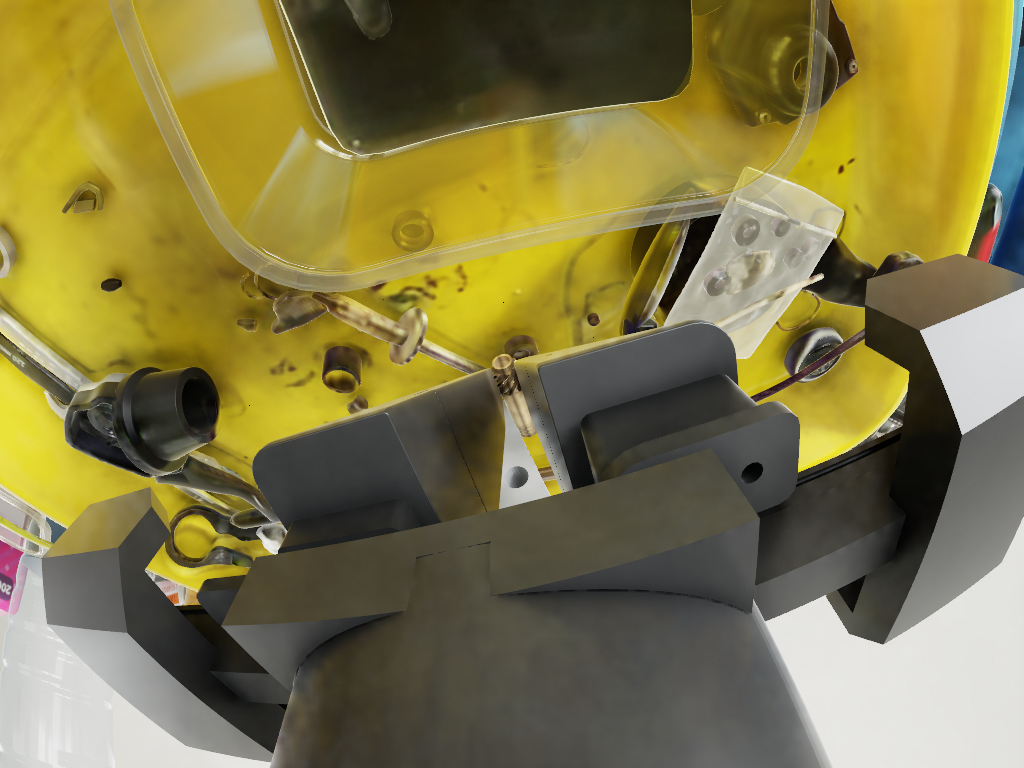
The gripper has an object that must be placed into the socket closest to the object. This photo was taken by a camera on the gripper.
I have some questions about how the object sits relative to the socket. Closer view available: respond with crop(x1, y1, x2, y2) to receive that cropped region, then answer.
crop(440, 360, 610, 530)
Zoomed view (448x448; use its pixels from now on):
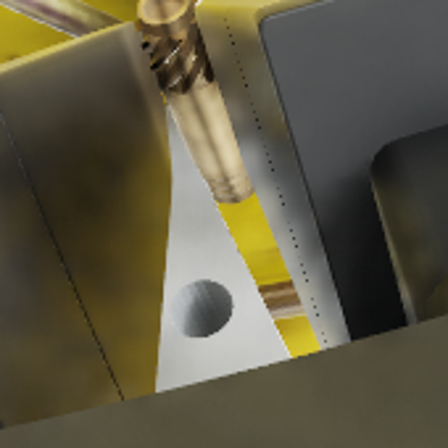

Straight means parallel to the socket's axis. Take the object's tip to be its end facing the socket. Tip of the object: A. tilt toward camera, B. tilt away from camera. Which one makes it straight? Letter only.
B

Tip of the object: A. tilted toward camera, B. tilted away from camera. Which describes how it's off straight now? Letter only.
A

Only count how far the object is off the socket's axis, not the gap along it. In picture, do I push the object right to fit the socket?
No

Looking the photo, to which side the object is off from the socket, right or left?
Right

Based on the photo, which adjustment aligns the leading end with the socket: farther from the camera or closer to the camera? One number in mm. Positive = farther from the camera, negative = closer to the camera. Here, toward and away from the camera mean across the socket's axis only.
-8.7
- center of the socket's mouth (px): [201, 308]
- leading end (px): [233, 182]
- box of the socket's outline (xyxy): [169, 280, 233, 338]
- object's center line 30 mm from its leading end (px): [170, 22]
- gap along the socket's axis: 11.0 mm
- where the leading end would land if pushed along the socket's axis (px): [250, 226]
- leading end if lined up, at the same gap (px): [181, 268]
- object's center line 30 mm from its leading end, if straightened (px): [176, 33]
